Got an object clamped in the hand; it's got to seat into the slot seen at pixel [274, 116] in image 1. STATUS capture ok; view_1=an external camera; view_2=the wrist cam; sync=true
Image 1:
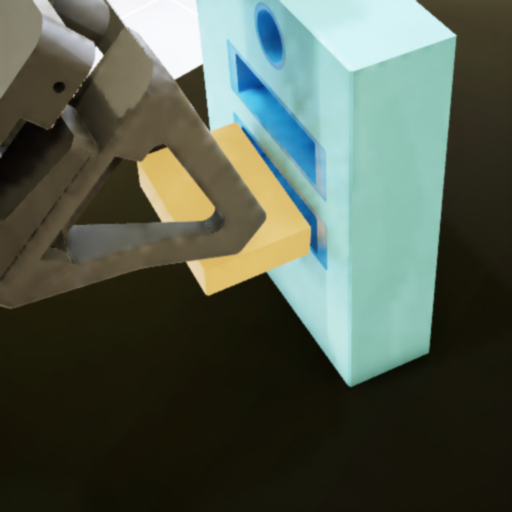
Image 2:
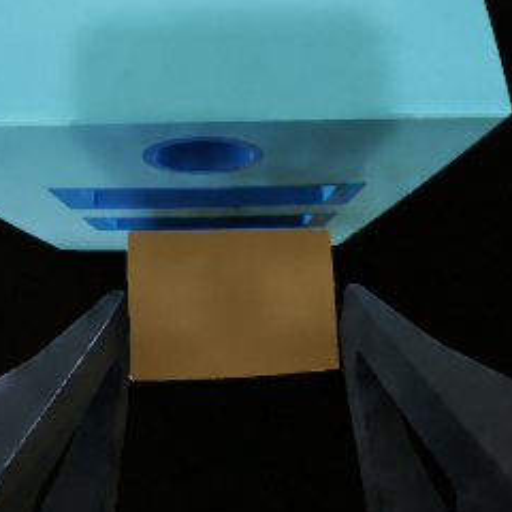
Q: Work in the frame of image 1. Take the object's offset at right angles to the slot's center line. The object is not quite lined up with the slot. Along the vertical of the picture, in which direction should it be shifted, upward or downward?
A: Upward

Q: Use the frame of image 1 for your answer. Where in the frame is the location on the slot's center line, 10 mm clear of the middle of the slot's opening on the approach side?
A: (243, 127)

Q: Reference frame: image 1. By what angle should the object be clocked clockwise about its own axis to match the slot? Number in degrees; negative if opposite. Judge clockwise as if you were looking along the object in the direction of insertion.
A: -8

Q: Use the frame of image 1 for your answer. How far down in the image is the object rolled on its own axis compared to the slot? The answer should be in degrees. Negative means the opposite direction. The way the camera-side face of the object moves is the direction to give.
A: 8

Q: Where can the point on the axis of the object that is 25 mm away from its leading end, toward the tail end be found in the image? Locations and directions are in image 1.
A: (198, 215)

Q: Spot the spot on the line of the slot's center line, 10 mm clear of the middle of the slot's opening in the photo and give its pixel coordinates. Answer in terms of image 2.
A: (208, 247)

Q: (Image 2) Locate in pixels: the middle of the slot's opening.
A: (207, 198)

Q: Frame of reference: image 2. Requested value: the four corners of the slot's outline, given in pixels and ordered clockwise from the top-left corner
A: (76, 190), (337, 185), (322, 203), (94, 207)

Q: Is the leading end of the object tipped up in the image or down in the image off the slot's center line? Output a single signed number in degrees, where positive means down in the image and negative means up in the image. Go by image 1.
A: -1

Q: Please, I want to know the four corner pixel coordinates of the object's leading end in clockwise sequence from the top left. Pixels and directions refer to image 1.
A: (236, 120), (312, 227), (310, 254), (237, 148)

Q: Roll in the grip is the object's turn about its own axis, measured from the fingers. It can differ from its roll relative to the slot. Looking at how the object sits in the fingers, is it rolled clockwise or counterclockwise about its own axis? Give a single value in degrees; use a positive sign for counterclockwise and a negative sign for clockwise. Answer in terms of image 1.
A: -9

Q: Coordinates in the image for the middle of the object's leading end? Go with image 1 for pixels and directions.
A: (272, 185)

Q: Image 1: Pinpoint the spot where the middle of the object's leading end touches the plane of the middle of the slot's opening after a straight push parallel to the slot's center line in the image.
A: (284, 181)

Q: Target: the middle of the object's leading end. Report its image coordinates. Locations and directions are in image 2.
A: (228, 234)

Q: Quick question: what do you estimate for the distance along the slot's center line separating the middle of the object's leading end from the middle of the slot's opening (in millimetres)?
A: 4 mm

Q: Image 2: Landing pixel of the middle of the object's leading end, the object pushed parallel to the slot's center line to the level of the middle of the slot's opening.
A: (227, 218)

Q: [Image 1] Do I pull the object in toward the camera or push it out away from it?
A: Pull it in toward the camera, 11 mm.

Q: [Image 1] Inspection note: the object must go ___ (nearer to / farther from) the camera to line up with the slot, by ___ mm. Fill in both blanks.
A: Nearer to, 11 mm

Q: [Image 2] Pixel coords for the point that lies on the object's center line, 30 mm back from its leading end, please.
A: (233, 358)

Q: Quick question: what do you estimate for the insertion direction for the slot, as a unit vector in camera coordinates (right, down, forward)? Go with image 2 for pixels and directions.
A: [-0.02, -0.94, 0.35]

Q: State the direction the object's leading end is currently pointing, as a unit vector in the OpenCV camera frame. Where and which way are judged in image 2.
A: [-0.04, -0.94, 0.34]
